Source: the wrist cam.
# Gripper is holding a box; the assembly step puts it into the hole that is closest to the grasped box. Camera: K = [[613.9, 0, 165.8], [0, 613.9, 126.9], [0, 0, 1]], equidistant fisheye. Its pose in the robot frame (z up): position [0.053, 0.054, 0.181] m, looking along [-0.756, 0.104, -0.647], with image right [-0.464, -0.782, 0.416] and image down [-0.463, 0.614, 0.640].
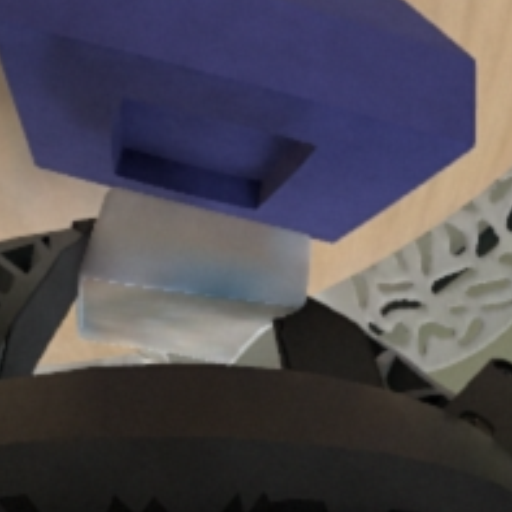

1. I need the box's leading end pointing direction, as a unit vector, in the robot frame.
[-0.20, -0.58, -0.79]

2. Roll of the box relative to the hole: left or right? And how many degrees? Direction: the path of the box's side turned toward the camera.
0.5 deg right

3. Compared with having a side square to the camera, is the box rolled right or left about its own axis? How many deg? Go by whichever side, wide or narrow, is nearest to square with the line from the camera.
4.9 deg right

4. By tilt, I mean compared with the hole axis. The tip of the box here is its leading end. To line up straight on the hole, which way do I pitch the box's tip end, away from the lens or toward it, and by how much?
Toward the lens, 13.5°

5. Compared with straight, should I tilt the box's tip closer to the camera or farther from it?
Closer to the camera.

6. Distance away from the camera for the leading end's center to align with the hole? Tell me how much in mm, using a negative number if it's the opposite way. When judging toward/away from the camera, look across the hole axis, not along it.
+3

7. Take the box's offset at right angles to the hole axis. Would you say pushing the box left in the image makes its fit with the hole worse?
No

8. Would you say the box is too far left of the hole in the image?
No

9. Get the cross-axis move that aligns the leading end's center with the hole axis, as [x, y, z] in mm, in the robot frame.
[-0.3, 3.3, -3.2]
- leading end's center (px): (188, 259)
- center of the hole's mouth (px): (198, 162)
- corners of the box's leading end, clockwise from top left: (107, 178), (313, 232), (246, 316), (95, 276)
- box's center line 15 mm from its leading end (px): (177, 308)
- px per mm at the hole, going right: 3.4
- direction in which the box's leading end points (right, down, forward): [0.22, -0.77, 0.60]

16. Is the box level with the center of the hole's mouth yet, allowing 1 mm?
no
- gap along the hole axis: 30 mm
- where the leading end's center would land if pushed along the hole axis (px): (211, 162)
